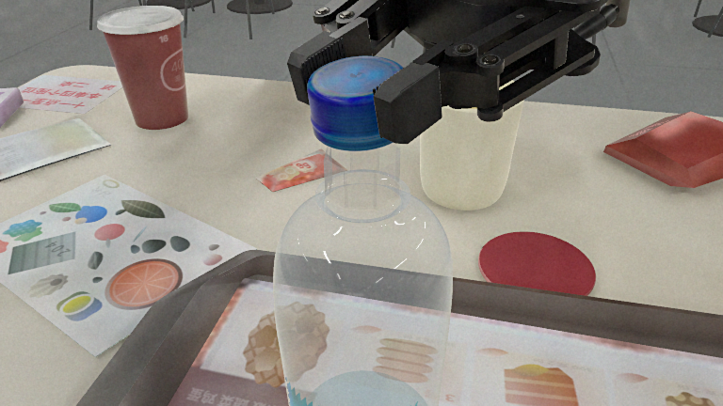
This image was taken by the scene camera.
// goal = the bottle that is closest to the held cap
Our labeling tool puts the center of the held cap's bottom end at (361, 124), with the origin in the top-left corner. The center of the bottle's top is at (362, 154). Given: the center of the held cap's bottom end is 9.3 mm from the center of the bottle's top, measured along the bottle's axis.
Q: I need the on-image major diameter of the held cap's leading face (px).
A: 98 px
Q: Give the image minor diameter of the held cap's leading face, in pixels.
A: 50 px
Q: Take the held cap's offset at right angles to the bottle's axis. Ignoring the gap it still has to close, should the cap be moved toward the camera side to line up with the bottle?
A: Yes
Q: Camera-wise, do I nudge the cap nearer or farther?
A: nearer
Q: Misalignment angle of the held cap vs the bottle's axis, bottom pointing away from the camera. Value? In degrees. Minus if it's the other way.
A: 5.2
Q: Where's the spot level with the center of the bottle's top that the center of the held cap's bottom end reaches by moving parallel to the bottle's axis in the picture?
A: (362, 150)
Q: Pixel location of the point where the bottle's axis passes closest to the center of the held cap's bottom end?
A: (362, 128)
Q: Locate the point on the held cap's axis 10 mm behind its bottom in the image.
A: (358, 96)
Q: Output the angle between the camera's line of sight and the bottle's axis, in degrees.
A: 61.3 degrees
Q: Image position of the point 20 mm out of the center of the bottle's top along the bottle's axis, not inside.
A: (362, 96)
